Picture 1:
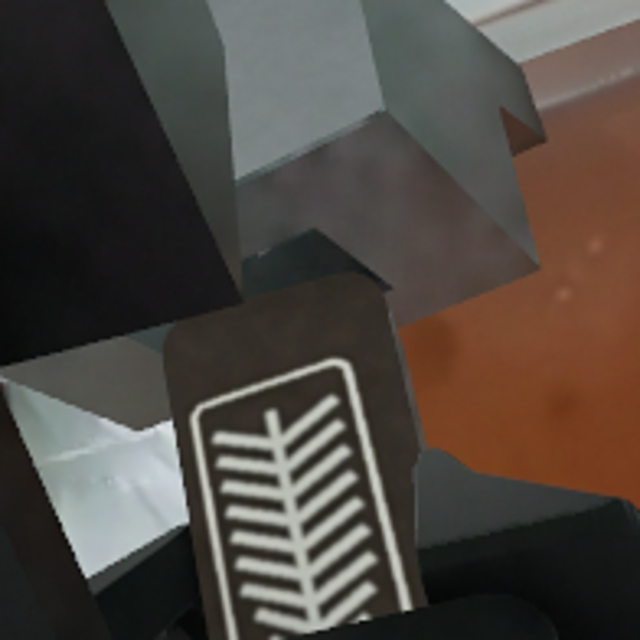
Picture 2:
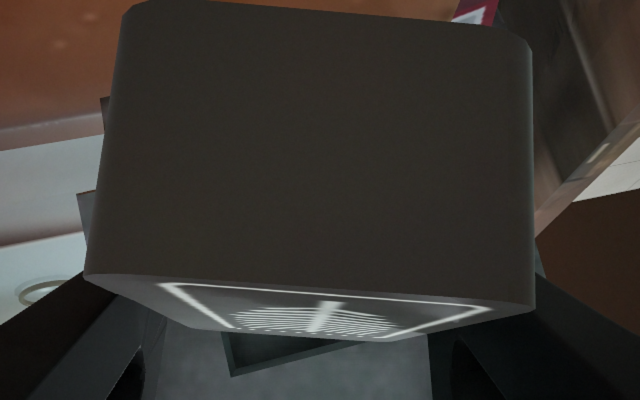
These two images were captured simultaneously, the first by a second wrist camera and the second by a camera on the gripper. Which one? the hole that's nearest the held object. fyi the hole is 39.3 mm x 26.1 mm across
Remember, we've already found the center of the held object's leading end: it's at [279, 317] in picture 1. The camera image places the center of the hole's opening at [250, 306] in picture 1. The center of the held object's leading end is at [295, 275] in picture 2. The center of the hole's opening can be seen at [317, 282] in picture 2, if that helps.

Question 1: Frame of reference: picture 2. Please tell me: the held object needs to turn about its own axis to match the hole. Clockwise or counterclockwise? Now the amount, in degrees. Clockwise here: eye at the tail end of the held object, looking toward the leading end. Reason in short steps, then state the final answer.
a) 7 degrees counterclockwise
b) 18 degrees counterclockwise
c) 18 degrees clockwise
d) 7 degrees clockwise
Across its leading end, its midline runs from [212, 269] to [378, 281]
Matched to the hole, that would run from [214, 296] to [375, 256]
So it's rolled about 18° clockwise
Final answer: b
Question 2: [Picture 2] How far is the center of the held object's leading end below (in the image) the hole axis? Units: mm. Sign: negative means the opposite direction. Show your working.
Leading end at [295, 275], hole at [317, 282]
Gap along the axis ≈ 2.9 mm
Pushed straight in, it lands at [295, 276]
Its miss has a component of 5.6 px up in the image
Scale that way ≈ 5.35 px/mm
Offset = 5.6 / 5.35 = 1.0 mm
Final answer: -1.0
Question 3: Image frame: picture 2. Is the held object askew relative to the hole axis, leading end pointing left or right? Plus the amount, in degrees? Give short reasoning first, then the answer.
Leading end at [295, 275]
50 mm back along its center line: [301, 216]
If it were straight, that would be at [309, 259]
The difference has a component of 7.3 px left
At about 8.97 px/mm, that's 7.3 / 8.97 = 0.8 mm
Its tail end leans asin(0.8 / 50) = 1° that way, so its leading end points right
Final answer: 1 degree right
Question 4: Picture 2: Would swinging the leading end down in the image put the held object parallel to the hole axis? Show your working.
Leading end at [295, 275]
50 mm back along its center line: [301, 216]
If it were straight, that would be at [309, 259]
The difference has a component of 43.3 px up in the image
At about 8.95 px/mm, that's 43.3 / 8.95 = 4.8 mm
Its tail end leans asin(4.8 / 50) = 6° that way, so its leading end points down in the image
Final answer: no
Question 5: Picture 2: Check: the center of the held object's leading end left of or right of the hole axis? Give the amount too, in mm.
4.2 mm left
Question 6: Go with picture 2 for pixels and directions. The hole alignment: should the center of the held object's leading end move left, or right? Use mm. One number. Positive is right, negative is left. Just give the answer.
4.2
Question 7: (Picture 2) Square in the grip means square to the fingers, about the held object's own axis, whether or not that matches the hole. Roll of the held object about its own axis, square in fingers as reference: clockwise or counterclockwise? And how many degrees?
1 degree clockwise
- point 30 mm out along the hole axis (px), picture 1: [280, 480]
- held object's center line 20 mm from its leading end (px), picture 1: [306, 435]
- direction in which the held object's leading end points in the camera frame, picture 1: [-0.21, -0.94, 0.27]
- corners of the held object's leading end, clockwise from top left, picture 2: [218, 212], [380, 224], [375, 341], [206, 330]
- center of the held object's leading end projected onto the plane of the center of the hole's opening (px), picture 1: [277, 301]
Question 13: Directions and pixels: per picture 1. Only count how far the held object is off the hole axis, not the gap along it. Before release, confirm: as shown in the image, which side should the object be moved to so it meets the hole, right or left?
Left
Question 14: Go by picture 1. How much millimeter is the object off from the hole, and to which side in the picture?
4.3 mm to the right
